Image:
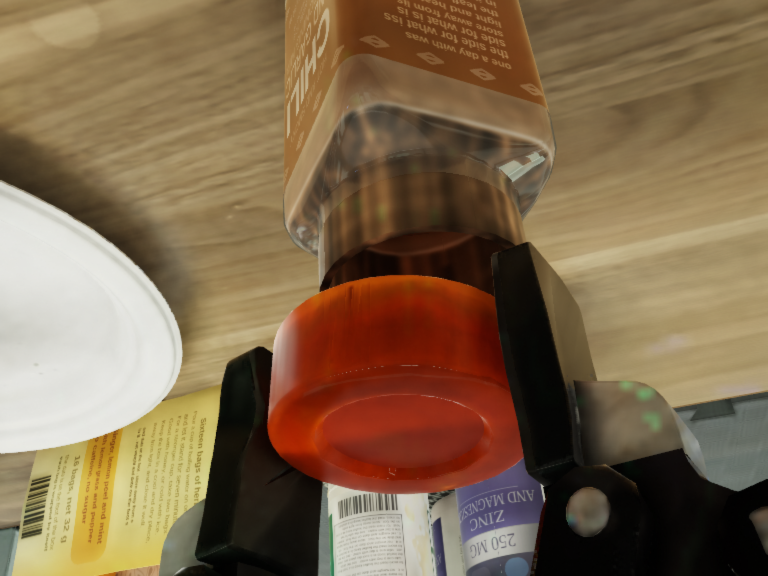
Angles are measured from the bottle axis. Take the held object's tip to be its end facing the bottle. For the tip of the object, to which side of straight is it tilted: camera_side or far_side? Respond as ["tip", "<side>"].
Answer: ["tip", "far_side"]

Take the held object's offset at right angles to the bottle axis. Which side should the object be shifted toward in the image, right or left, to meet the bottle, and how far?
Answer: Right, 5.4 mm

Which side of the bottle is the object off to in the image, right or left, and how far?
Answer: Left, 5.4 mm

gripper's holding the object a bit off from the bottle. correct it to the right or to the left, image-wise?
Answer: to the right

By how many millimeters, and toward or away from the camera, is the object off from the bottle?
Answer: 6.1 mm away from the camera.

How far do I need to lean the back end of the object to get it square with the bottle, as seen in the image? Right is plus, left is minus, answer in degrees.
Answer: 4°
